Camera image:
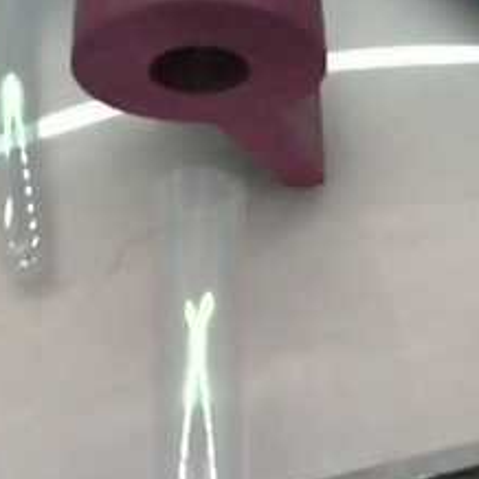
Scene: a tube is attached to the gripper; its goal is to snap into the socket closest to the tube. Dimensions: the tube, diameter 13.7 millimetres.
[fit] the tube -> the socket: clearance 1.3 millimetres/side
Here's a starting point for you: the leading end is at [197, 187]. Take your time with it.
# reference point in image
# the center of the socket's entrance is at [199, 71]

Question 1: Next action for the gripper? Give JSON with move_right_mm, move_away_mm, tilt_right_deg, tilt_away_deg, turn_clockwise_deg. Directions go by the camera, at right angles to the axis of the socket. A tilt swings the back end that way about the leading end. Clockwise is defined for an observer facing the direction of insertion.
{"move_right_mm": 0.4, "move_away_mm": 0.6, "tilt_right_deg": 0, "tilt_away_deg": 13, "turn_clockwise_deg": 0}
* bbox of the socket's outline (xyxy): [148, 45, 249, 94]
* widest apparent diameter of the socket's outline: 102 px
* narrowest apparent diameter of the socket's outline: 48 px
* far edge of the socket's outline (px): [199, 94]
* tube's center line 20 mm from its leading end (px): [198, 299]
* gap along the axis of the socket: 22.6 mm
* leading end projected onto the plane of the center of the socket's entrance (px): [196, 69]
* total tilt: 13.0°
